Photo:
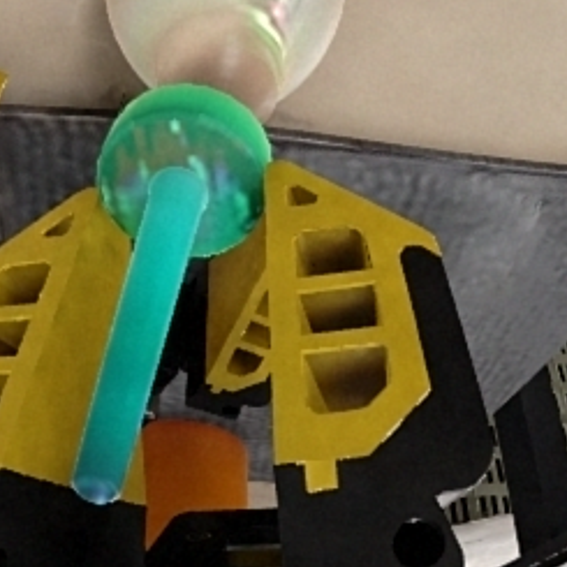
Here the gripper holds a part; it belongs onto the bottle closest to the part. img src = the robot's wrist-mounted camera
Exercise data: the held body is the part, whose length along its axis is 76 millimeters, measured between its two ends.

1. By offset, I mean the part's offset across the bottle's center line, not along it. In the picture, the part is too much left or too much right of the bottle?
Too much left
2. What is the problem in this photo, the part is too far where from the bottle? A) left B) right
A
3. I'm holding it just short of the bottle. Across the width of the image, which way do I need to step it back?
To the right.
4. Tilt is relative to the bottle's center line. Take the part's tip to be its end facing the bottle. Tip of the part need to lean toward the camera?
Yes
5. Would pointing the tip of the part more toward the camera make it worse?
No
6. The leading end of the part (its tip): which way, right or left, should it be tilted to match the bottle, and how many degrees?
Left, 6°
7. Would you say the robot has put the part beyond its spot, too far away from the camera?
Yes
